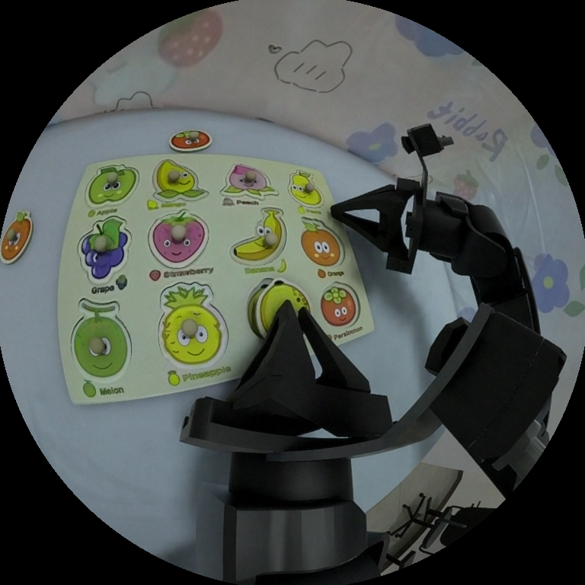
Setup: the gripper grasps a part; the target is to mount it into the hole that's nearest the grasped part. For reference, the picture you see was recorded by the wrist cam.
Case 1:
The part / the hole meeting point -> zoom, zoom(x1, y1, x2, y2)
zoom(230, 240, 360, 370)
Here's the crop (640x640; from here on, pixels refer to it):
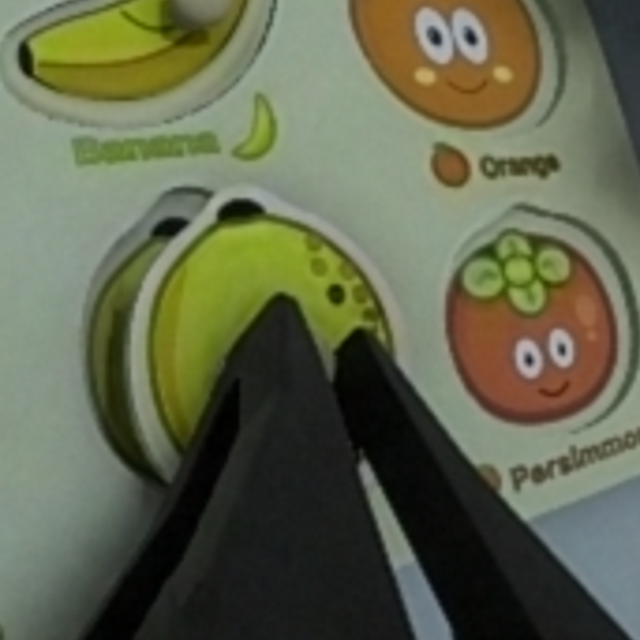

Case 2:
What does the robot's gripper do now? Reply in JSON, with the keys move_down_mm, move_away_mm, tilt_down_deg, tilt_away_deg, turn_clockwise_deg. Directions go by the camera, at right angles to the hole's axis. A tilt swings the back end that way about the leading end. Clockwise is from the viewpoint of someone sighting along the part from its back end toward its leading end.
{"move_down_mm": -4.7, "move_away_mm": -2.6, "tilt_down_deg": -3, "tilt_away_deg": 3, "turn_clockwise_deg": 0}

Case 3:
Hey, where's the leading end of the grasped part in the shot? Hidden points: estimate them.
[269, 368]

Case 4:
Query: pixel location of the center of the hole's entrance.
[224, 356]

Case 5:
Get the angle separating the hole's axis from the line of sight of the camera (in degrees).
25

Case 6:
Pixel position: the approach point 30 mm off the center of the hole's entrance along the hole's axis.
[307, 319]

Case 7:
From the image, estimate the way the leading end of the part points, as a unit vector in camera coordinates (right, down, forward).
[-0.44, 0.20, 0.88]

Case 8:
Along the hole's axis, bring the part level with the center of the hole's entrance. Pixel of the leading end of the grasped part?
[247, 376]
